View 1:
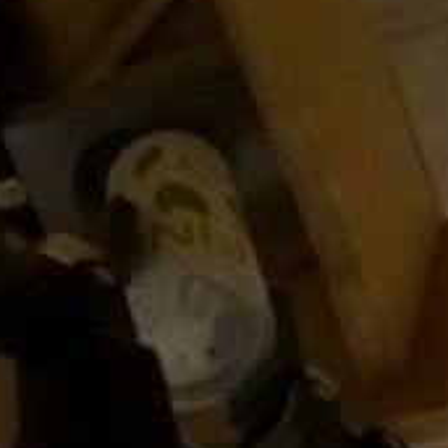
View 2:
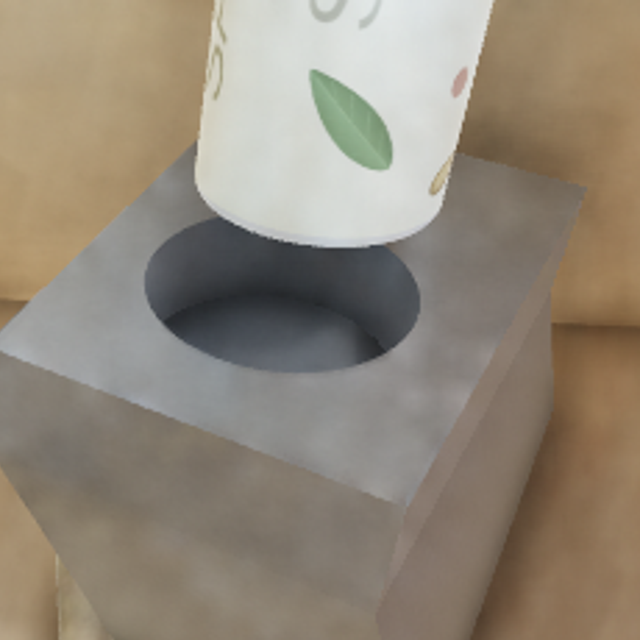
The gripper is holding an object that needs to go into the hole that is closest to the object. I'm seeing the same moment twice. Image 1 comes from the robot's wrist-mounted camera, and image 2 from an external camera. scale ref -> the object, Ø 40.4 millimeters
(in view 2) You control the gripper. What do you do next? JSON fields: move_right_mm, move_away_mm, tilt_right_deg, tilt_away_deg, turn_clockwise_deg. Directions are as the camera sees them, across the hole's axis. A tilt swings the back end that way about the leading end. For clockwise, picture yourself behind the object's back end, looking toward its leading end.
{"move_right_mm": -3.0, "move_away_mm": -13.1, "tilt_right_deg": 0, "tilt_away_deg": -7, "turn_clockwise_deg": 0}
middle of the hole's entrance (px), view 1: (135, 188)
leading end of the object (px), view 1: (169, 187)
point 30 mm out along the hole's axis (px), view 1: (125, 229)
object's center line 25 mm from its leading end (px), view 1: (172, 217)
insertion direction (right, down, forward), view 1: [0.08, -0.43, 0.90]
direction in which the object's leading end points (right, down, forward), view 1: [-0.02, -0.38, 0.93]
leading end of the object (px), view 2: (314, 195)
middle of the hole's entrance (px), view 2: (280, 286)
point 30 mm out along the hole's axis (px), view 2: (307, 118)
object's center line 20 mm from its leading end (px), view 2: (336, 76)
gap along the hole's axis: 9.6 mm
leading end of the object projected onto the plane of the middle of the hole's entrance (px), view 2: (305, 244)
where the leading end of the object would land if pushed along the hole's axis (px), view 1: (170, 175)
